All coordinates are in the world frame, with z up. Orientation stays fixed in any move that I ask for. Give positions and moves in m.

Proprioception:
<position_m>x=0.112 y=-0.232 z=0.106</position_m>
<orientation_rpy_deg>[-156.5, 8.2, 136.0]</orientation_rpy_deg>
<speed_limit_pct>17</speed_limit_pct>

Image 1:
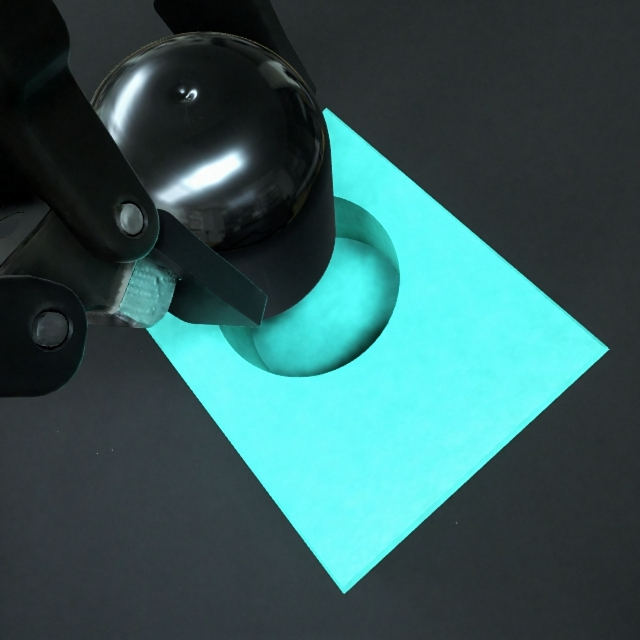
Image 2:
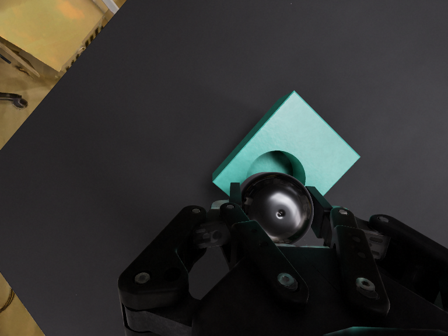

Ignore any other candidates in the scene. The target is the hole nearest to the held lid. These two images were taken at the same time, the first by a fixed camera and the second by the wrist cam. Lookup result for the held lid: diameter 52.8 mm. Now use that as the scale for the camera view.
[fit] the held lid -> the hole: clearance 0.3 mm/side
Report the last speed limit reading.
17%
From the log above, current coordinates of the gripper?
x=0.112 y=-0.232 z=0.106
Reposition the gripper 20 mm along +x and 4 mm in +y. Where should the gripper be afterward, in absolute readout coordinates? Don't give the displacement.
x=0.132 y=-0.228 z=0.106
